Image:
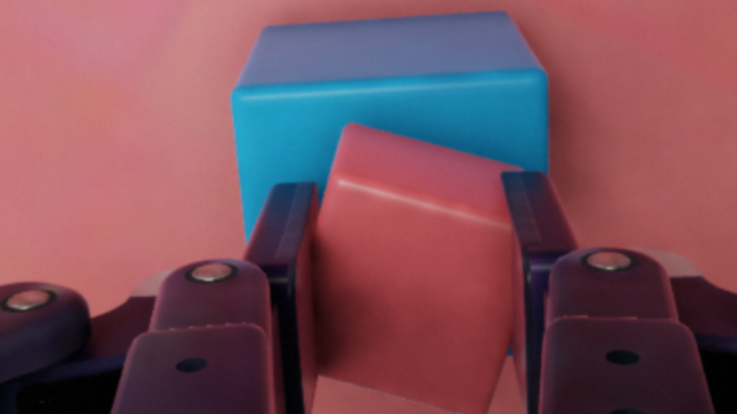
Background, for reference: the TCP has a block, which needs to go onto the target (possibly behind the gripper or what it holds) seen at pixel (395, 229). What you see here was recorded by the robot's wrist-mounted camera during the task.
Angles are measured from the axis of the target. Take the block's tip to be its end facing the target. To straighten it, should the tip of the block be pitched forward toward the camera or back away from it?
The tip should be pitched forward toward the camera.
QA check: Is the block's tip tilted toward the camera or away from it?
The tip is tilted 4° away from the camera.
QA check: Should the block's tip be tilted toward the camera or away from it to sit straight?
The tip should be tilted 4° toward the camera.
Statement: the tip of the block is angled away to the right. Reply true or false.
true
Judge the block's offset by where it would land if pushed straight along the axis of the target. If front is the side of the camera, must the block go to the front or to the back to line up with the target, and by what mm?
To the back, 1.3 mm.
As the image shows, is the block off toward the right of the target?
Yes
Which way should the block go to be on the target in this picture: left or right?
left
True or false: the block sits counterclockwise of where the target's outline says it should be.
False.
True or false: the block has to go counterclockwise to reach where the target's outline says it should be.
True.
